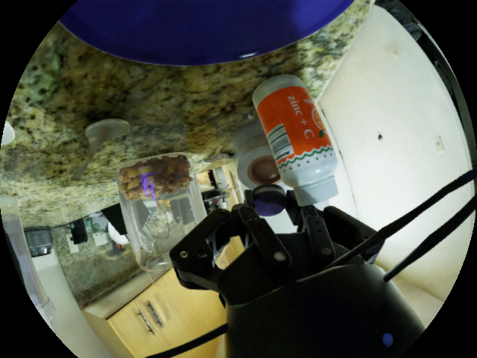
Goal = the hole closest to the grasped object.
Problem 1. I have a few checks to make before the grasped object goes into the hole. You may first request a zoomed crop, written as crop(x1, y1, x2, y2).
crop(220, 130, 320, 230)
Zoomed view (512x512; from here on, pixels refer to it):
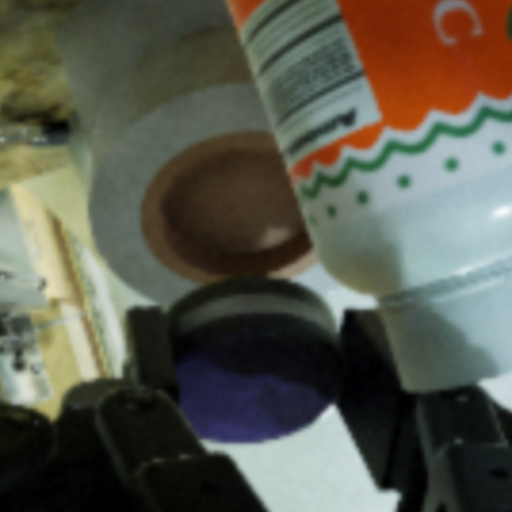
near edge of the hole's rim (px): (236, 148)
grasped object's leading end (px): (244, 339)
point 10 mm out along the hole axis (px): (249, 246)
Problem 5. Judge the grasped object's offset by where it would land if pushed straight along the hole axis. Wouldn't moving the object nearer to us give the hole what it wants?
Yes
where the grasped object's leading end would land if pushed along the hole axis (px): (233, 237)
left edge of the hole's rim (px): (159, 228)
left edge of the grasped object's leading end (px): (152, 350)
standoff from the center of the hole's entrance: 31.7 mm
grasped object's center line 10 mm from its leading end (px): (249, 376)
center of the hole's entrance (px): (245, 216)
